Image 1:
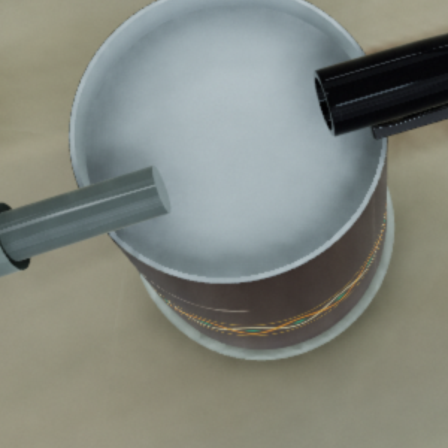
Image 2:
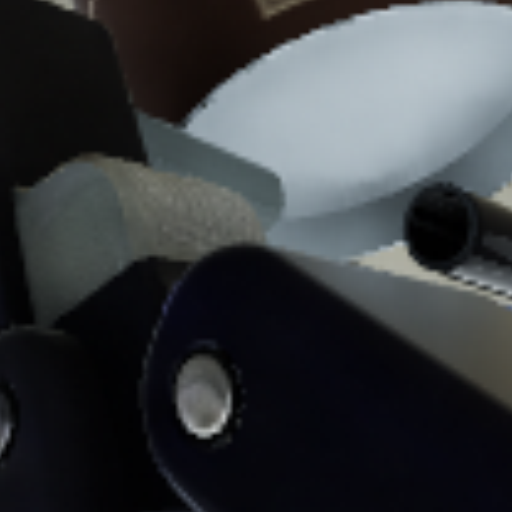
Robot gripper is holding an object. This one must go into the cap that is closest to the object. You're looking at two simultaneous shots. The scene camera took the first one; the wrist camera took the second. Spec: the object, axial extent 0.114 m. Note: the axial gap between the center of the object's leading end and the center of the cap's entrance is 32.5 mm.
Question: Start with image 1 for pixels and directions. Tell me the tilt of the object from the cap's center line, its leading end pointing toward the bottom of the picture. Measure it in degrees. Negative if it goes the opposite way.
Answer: -1
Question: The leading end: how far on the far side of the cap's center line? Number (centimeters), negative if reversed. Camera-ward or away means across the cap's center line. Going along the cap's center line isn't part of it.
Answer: -0.27
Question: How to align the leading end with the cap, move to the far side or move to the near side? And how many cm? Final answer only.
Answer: far side, 0.27 cm
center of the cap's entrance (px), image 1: [323, 104]
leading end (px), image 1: [161, 189]
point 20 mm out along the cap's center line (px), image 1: [219, 135]
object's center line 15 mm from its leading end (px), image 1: [79, 215]
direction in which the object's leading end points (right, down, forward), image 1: [0.95, -0.31, 0.08]
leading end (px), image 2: [257, 202]
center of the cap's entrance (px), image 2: [438, 226]
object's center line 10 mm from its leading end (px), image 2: [203, 179]
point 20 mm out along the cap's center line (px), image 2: [354, 193]
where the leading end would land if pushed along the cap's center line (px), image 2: [404, 253]
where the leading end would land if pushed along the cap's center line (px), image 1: [335, 136]
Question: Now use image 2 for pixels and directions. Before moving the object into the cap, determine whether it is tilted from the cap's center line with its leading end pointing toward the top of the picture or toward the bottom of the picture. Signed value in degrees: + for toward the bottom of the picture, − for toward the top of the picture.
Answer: 2
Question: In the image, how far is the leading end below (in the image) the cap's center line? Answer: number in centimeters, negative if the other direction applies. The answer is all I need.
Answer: 0.54
